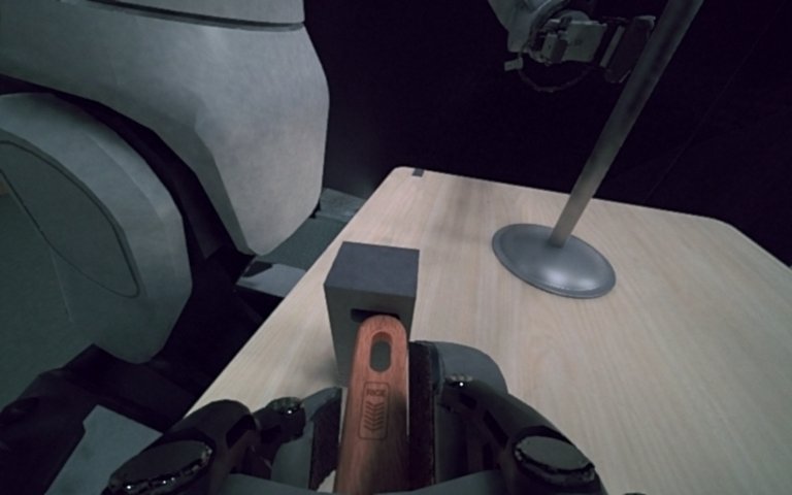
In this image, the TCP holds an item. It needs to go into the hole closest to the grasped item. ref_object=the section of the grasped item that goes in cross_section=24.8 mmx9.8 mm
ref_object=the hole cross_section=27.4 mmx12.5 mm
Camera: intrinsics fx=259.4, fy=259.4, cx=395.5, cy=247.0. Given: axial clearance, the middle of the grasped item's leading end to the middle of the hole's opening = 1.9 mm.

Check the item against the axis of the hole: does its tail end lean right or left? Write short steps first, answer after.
Leading end at x=383, y=318
50 mm back along its center line: x=375, y=428
If it were straight, that would be at x=363, y=426
The difference has a component of 11.5 px right
At about 2.59 px/mm, that's 11.5 / 2.59 = 4.4 mm
Its tail end leans asin(4.4 / 50) = 5° that way, so its leading end points left
Answer: right

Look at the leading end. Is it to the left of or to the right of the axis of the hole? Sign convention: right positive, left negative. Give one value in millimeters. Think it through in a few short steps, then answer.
Leading end at x=383, y=318, hole at x=374, y=318
Gap along the axis ≈ 1.9 mm
Pushed straight in, it lands at x=383, y=315
Its miss has a component of 8.3 px right
Scale that way ≈ 1.83 px/mm
Offset = 8.3 / 1.83 = 4.5 mm
Answer: 4.5

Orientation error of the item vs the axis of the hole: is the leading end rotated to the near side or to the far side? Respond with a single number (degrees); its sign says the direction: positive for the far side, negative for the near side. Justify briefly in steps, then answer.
Leading end at x=383, y=318
50 mm back along its center line: x=375, y=428
If it were straight, that would be at x=363, y=426
The difference has a component of 0.6 px to the far side
At about 0.91 px/mm, that's 0.6 / 0.91 = 0.7 mm
Its tail end leans asin(0.7 / 50) = 1° that way, so its leading end points to the near side
Answer: -1

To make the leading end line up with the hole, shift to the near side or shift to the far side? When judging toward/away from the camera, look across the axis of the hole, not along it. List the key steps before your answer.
Leading end at x=383, y=318, hole at x=374, y=318
Gap along the axis ≈ 1.9 mm
Pushed straight in, it lands at x=383, y=315
Its miss has a component of 3.9 px to the near side
Scale that way ≈ 1.12 px/mm
Offset = 3.9 / 1.12 = 3.5 mm
Answer: far side
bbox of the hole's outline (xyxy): [350, 308, 399, 327]
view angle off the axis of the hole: 54 degrees
